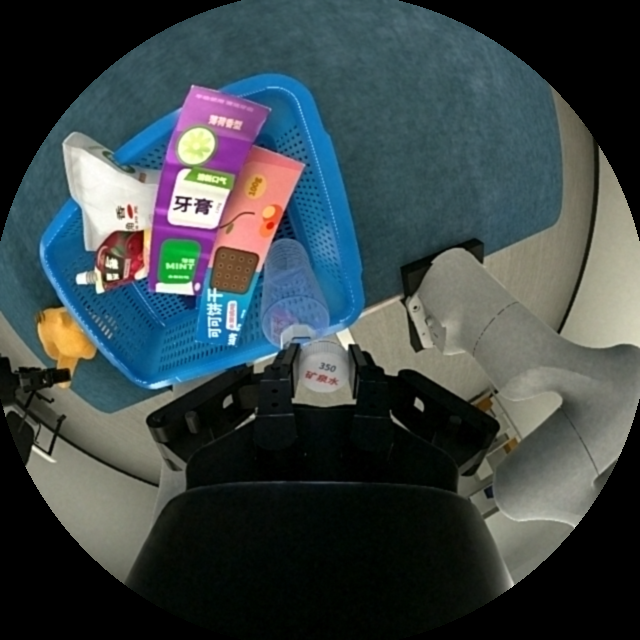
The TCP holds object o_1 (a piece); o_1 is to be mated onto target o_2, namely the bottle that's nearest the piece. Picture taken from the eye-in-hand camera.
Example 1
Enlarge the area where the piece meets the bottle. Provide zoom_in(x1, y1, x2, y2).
zoom_in(250, 300, 370, 420)
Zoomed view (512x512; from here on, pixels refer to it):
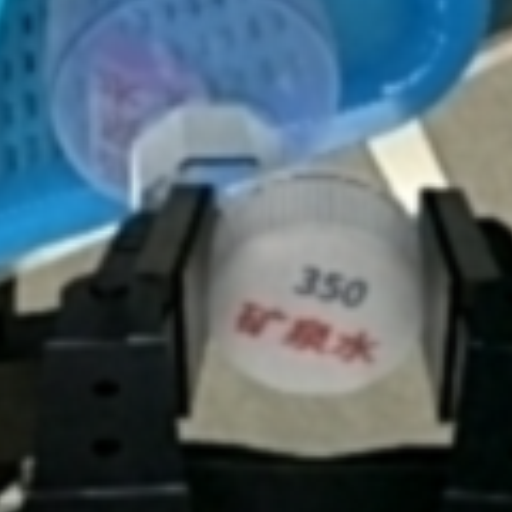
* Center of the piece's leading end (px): [316, 251]
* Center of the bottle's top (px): [215, 215]
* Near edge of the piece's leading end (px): [303, 164]
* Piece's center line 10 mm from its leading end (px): [316, 290]
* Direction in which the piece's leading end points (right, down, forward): [0.01, -0.44, 0.90]
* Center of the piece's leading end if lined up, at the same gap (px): [224, 265]
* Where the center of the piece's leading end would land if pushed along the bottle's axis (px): [302, 202]
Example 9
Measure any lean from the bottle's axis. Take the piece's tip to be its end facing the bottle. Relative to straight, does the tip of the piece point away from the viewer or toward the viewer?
away
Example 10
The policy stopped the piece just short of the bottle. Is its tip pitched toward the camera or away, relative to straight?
Its tip is pitched away from the camera.
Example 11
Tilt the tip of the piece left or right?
Left
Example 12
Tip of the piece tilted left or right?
Right
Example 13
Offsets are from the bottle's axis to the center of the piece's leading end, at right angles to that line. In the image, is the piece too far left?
No
